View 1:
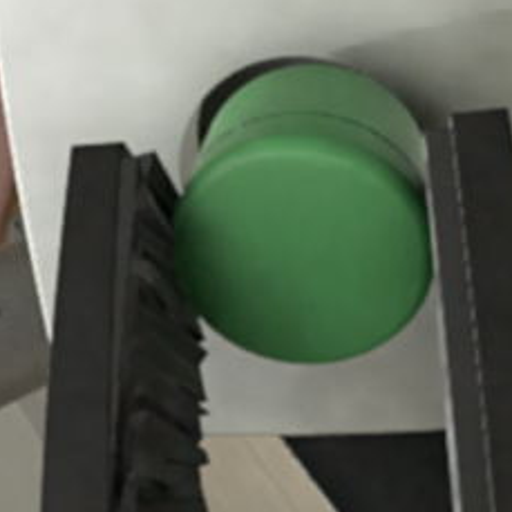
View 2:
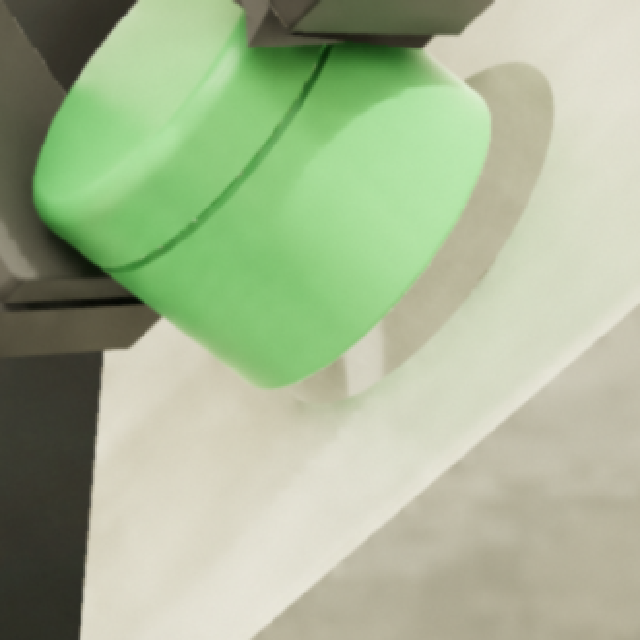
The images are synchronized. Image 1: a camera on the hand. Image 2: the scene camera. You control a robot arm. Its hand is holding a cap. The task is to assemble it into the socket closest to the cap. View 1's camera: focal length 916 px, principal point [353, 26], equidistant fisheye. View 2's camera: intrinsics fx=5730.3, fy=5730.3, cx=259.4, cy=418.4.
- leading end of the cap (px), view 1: [315, 170]
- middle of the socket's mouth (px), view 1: [298, 173]
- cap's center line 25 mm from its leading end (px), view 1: [301, 261]
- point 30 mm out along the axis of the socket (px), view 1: [279, 270]
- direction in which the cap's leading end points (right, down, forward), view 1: [0.03, -0.28, 0.96]
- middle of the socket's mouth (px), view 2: [414, 231]
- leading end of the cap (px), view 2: [366, 241]
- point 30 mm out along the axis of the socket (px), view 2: [152, 38]
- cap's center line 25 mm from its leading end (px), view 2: [151, 69]
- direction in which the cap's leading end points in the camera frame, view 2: [0.74, 0.58, 0.35]
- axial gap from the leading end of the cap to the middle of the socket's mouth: 3.1 mm
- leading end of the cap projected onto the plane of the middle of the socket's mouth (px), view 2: [393, 261]
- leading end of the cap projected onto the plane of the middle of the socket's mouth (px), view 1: [316, 162]
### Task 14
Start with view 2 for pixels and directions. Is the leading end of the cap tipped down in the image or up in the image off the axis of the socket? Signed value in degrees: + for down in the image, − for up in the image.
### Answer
2.4
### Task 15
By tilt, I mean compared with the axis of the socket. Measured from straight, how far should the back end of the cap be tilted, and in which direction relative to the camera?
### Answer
2.4°, toward the camera
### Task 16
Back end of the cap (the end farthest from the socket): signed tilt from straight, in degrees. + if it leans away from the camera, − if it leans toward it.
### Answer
2.4°
